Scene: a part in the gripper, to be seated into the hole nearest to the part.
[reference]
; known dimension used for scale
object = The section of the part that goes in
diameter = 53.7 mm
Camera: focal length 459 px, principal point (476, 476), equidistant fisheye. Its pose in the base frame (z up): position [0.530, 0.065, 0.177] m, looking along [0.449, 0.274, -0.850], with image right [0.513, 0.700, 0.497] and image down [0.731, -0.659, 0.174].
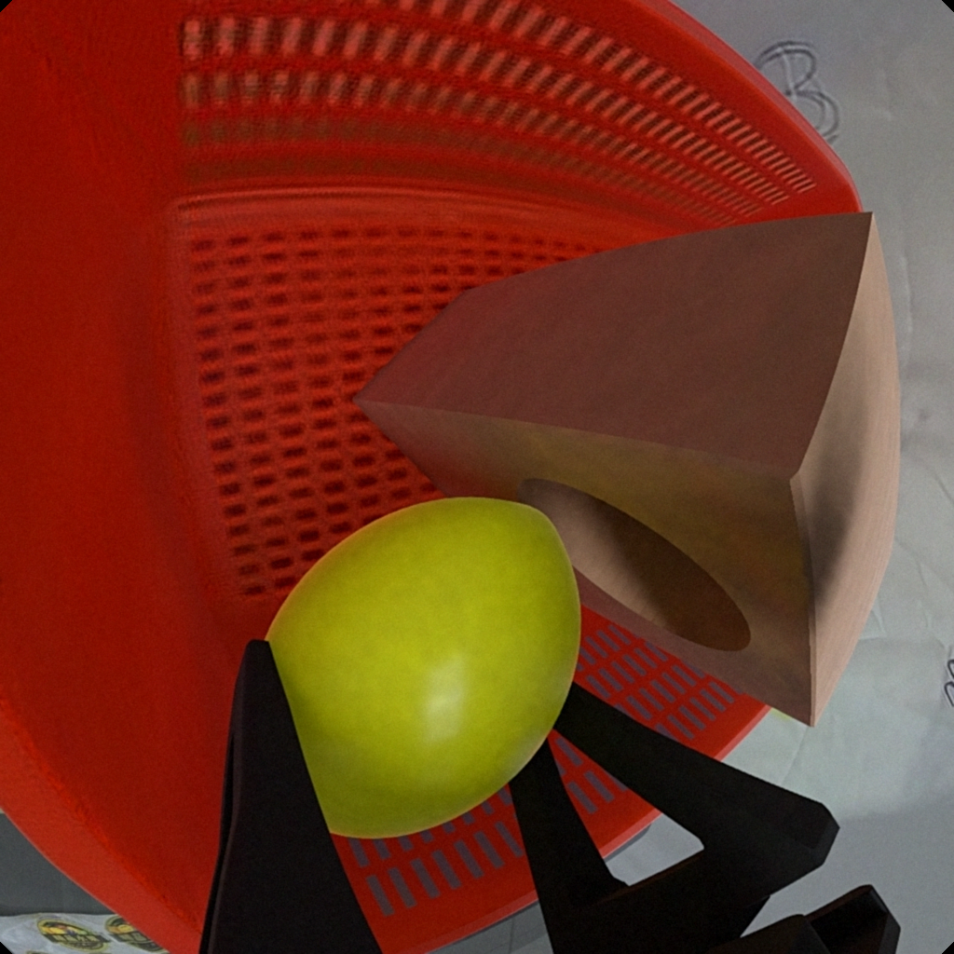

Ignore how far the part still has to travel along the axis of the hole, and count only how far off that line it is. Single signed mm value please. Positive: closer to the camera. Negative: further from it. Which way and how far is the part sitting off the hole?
6
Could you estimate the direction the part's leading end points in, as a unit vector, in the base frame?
[-0.14, 0.99, 0.02]
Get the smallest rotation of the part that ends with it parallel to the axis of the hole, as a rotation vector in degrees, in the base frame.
[-1, 0, -1]
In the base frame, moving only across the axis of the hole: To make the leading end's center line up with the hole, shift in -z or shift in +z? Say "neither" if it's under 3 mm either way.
+z
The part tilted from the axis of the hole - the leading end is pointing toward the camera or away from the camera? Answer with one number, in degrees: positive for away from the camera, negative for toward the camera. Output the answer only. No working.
-1
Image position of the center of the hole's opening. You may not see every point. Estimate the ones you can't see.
(627, 573)
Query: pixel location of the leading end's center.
(542, 514)
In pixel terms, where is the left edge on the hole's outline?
(516, 490)
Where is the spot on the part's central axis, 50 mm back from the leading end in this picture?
(378, 711)
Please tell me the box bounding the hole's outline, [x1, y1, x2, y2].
[516, 478, 750, 651]
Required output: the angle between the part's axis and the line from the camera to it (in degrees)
77 degrees
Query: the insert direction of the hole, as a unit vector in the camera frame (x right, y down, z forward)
[0.63, -0.74, 0.22]
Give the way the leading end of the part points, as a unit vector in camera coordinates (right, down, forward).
[0.63, -0.75, 0.20]
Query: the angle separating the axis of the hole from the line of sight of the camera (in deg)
75 degrees
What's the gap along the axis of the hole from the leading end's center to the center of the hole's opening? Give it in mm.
2 mm
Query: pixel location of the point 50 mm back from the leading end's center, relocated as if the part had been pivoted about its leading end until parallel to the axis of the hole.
(376, 712)
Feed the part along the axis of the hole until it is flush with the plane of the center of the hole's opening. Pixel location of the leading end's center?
(548, 505)
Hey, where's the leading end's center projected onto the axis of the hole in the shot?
(621, 581)
